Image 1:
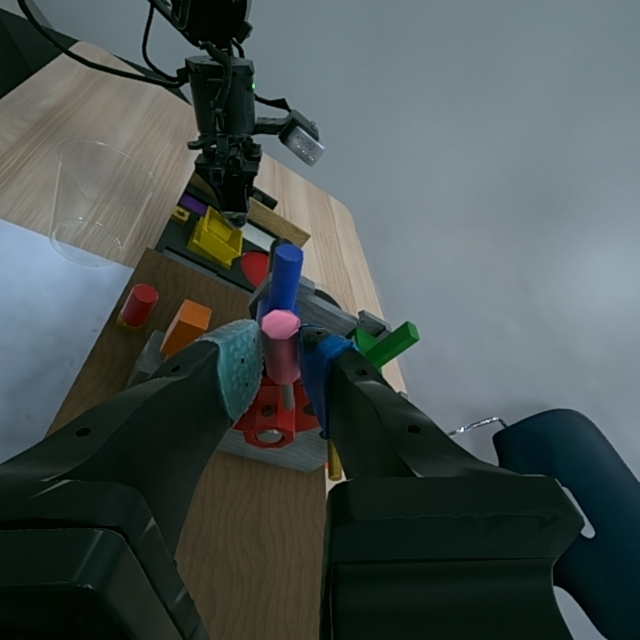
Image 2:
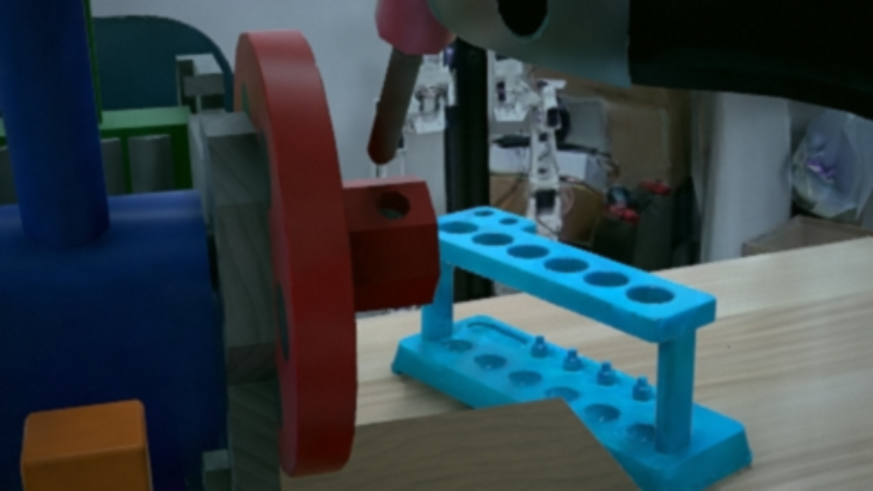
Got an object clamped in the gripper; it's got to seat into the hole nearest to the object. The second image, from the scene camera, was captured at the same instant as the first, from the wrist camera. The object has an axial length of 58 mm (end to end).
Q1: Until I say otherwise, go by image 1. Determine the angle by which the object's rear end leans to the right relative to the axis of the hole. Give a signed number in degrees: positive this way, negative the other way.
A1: 1
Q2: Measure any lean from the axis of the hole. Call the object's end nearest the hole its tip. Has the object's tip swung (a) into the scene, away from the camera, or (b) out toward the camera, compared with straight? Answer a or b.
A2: a
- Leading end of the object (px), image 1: (288, 407)
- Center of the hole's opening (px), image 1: (267, 411)
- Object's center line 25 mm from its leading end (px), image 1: (285, 378)
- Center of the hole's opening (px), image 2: (392, 205)
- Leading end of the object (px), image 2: (379, 159)
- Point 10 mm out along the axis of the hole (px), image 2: (399, 168)
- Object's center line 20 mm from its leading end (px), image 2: (401, 76)
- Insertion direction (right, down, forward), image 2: [-0.14, 0.57, 0.81]
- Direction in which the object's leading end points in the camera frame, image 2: [-0.21, 0.60, 0.77]
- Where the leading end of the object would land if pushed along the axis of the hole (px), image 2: (378, 163)
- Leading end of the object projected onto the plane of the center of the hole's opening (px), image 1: (288, 408)
